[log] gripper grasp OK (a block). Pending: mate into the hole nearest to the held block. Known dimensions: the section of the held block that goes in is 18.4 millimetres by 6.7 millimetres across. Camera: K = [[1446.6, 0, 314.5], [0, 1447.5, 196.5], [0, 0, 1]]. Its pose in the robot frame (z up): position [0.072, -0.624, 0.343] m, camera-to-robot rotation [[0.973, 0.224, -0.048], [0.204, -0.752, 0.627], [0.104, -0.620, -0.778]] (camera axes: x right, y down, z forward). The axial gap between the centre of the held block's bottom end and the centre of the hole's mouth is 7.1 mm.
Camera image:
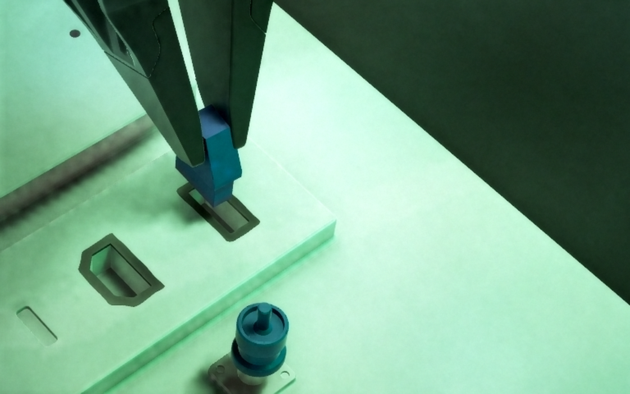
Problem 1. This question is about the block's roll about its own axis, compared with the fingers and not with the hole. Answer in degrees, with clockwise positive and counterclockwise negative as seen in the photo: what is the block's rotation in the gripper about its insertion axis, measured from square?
-6°
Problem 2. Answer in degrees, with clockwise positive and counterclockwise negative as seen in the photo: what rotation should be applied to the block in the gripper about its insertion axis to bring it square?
+6°
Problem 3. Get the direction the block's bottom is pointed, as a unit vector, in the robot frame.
[0.00, -0.02, -1.00]
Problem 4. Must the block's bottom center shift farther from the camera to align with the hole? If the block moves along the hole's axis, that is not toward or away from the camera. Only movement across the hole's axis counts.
no
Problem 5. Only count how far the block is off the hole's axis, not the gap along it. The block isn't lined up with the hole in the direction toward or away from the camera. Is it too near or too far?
Too far
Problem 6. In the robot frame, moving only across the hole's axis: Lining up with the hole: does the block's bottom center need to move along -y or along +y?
-y
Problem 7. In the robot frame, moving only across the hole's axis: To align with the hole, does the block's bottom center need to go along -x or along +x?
+x
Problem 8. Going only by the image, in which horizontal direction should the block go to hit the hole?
Rightward
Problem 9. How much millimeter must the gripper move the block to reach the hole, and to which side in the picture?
5 mm to the right
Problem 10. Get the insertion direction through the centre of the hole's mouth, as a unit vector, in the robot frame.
[0.00, 0.00, -1.00]
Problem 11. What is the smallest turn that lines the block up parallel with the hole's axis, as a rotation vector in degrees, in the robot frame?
[1, 0, 0]
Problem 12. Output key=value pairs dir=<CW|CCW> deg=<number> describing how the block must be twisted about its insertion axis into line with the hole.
dir=CCW deg=3
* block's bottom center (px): (203, 182)
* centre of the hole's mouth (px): (218, 206)
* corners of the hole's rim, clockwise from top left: (186, 191), (206, 179), (250, 221), (230, 234)
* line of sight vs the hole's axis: 38 deg
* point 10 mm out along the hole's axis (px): (220, 184)
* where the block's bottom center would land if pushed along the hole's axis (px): (202, 198)
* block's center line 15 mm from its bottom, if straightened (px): (205, 148)
